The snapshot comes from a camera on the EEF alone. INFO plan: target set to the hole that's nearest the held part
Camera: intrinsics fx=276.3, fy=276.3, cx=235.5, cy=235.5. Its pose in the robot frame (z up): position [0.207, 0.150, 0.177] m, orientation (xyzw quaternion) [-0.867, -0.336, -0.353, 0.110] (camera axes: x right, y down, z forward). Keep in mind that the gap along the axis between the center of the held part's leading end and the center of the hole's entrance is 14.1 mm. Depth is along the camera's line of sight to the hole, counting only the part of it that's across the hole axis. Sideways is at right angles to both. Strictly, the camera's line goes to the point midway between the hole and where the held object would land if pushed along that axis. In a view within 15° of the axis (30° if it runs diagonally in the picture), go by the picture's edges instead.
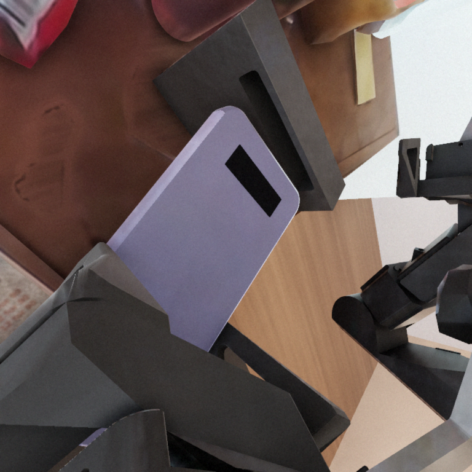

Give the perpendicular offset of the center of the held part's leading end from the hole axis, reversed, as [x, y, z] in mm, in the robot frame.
[-0.6, 0.0, 1.7]

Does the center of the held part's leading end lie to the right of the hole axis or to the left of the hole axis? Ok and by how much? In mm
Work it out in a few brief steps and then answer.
Leading end at (268, 155), hole at (280, 139)
Gap along the axis ≈ 14.1 mm
Pushed straight in, it lands at (279, 141)
Its miss has a component of 0.7 px to the left
Scale that way ≈ 1.67 px/mm
Offset = 0.7 / 1.67 = 0.4 mm
Answer: Left, 0.4 mm

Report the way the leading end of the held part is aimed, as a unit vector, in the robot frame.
[-0.12, 0.98, 0.17]

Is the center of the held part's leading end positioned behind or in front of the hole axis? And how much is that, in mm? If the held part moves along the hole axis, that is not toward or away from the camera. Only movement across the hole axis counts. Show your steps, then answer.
Leading end at (268, 155), hole at (280, 139)
Gap along the axis ≈ 14.1 mm
Pushed straight in, it lands at (279, 141)
Its miss has a component of 2.2 px away from the viewer
Scale that way ≈ 1.27 px/mm
Offset = 2.2 / 1.27 = 1.7 mm
Answer: Behind, 1.7 mm

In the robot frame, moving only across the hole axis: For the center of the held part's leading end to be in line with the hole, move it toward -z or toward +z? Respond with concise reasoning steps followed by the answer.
Move to the right ≈ 0.4 mm, along [0.85, 0.00, 0.53]
Move away from the viewer ≈ -1.7 mm, along [0.53, 0.00, -0.85]
z: 0.4 × 0.53 + -1.7 × -0.85 = 1.7 mm
Answer: +z

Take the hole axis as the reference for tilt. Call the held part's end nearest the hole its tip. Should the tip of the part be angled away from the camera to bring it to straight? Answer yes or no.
yes
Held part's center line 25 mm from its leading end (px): (245, 188)
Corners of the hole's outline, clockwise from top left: (237, 77), (256, 68), (316, 190), (298, 191)
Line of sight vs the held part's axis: 60 degrees
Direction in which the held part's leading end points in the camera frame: [0.55, -0.80, 0.23]
